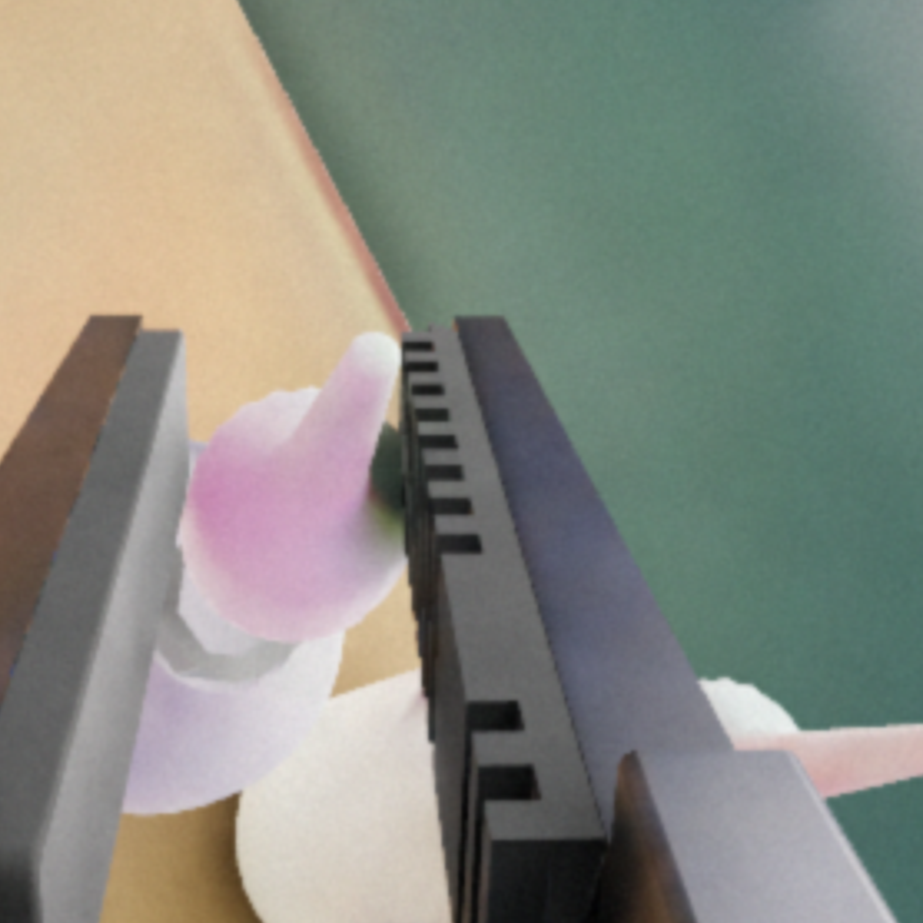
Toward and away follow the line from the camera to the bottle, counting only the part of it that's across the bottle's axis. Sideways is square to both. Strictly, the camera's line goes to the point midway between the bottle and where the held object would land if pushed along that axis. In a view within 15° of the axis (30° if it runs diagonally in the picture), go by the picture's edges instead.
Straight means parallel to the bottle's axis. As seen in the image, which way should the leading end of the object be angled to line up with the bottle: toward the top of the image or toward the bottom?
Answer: top
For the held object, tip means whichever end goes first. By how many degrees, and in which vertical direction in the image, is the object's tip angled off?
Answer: 11° down
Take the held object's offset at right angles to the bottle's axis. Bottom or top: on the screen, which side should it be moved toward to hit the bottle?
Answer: bottom
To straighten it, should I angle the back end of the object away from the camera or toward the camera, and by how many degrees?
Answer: Away from the camera, 8 degrees
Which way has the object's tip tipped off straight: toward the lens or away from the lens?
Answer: Away from the lens, by 8°.
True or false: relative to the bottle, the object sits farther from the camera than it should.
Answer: True
